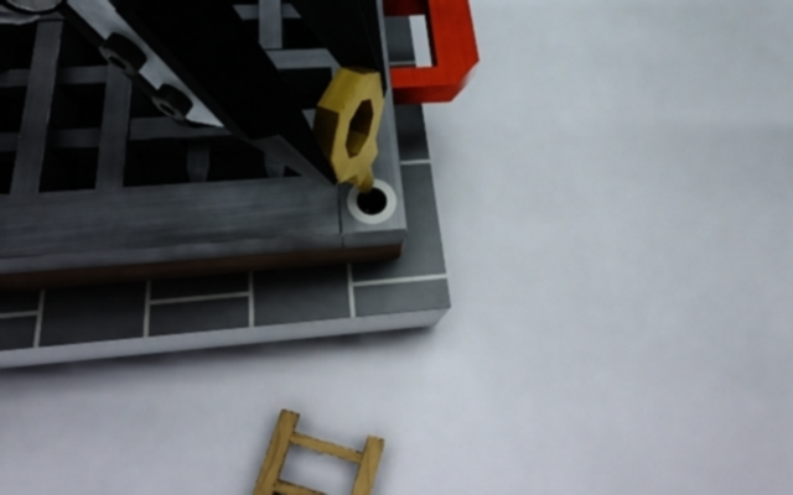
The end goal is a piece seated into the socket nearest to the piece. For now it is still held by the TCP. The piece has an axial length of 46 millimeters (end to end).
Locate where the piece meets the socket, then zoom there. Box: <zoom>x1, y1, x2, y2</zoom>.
<zoom>290, 90, 420, 220</zoom>
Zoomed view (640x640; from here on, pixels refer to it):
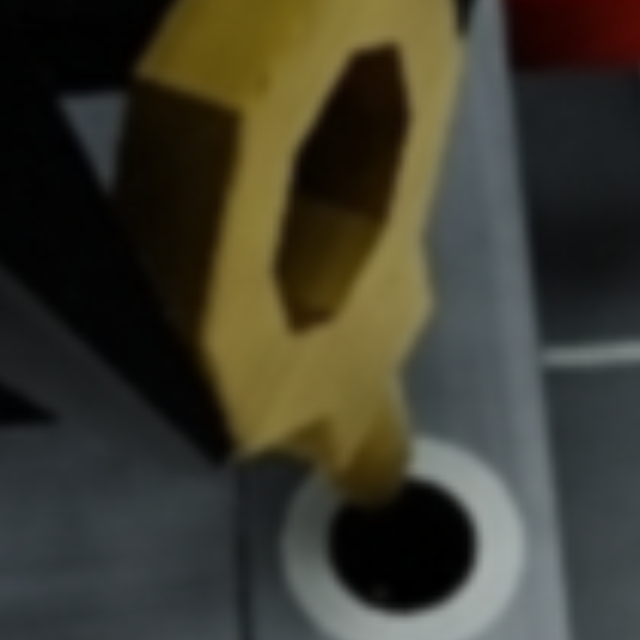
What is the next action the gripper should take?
Tilt the piece's top 7 degrees right and 3 degrees toward the camera, pivoting on its leading end. Move the piece 1.9 mm right and 3.4 mm toward the camera. Then push it straight in.
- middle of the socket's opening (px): [402, 544]
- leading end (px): [371, 483]
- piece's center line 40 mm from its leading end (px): [264, 75]
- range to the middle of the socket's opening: 14.9 cm
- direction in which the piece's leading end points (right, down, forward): [0.06, 0.36, 0.93]
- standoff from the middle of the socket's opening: 1.6 mm
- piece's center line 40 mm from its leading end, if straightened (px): [368, 107]
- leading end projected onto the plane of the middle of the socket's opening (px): [372, 494]
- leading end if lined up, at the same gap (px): [403, 534]
